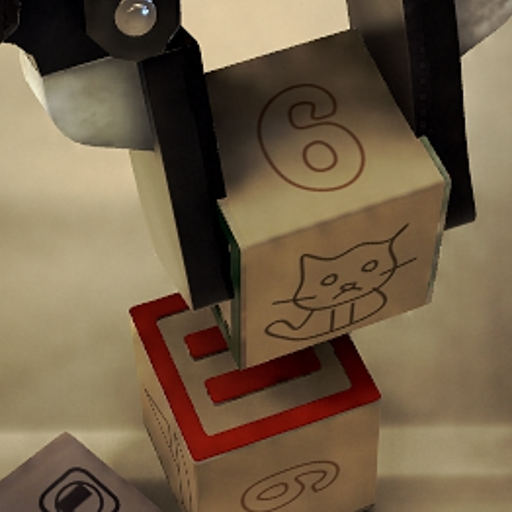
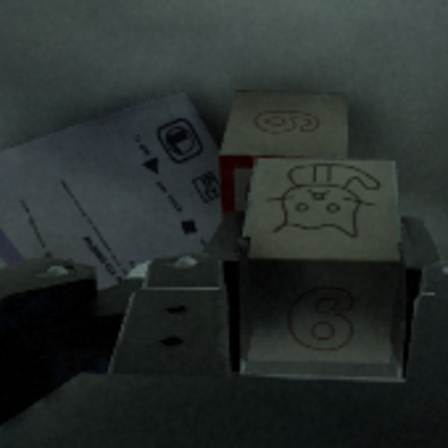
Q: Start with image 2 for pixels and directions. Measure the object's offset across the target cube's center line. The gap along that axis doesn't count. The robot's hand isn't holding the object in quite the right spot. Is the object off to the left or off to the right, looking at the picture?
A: It's off to the right.
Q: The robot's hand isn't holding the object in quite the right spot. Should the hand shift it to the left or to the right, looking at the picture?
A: It should shift it to the left.
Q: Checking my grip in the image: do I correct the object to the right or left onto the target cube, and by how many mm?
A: Left, 10 mm
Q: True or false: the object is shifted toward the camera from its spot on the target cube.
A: True
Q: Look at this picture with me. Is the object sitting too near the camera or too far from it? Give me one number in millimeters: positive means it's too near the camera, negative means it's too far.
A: +7 mm
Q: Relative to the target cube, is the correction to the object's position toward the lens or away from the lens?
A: Away from the lens
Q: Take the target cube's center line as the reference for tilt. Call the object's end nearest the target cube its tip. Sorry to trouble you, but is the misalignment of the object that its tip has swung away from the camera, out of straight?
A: No
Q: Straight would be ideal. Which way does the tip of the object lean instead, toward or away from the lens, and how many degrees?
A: Toward the lens, 5°
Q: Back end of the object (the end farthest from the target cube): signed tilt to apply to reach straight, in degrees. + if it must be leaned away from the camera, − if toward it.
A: -5°
